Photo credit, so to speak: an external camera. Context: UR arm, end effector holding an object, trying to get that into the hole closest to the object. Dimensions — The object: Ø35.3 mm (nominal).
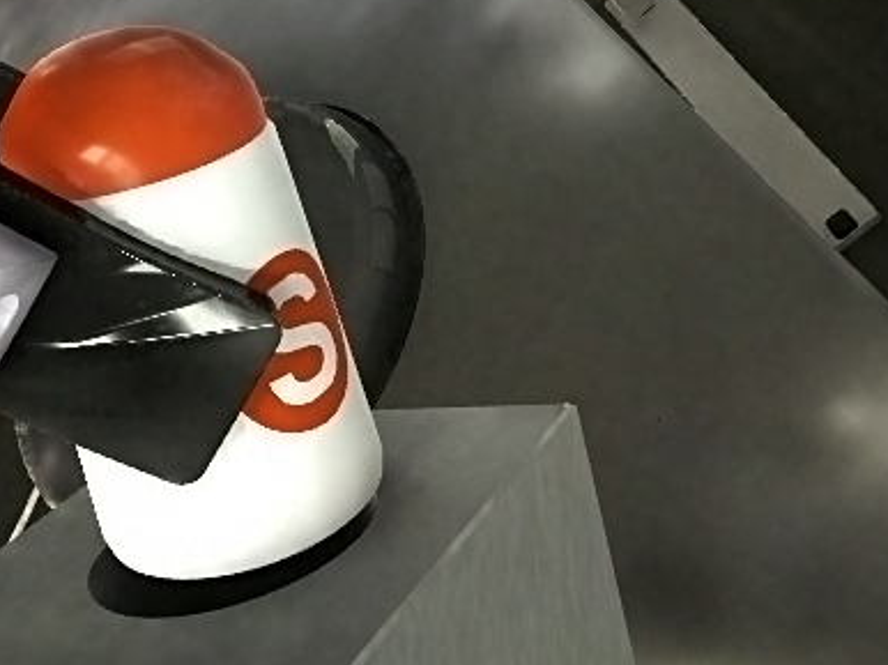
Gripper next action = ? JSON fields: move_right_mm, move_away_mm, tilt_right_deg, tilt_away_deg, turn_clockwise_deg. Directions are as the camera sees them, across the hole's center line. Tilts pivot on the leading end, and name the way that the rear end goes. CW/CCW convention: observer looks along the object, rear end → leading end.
{"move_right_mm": -3.0, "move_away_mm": -3.9, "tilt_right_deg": 0, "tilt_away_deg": 5, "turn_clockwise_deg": 0}
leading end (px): (247, 498)
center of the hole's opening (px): (233, 535)
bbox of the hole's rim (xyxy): [88, 466, 377, 618]
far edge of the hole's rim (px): (217, 482)
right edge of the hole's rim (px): (374, 487)
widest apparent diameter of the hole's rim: 304 px
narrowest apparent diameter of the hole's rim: 122 px
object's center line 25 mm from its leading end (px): (190, 316)
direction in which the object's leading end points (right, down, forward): [0.21, 0.89, 0.40]
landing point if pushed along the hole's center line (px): (252, 515)
